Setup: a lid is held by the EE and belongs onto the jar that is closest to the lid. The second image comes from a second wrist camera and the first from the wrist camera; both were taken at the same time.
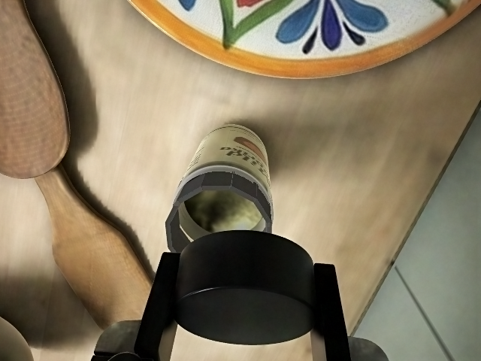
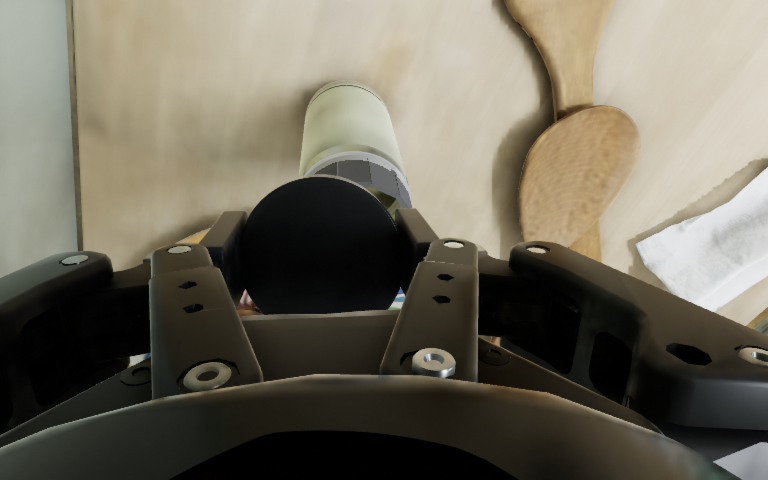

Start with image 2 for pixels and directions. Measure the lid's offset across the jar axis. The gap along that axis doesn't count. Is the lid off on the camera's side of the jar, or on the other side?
the camera's side

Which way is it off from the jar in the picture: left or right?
Left

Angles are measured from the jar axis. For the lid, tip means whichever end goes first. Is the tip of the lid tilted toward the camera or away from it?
away

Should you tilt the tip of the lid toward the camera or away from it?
toward

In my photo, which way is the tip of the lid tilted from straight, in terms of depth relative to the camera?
Away from the camera
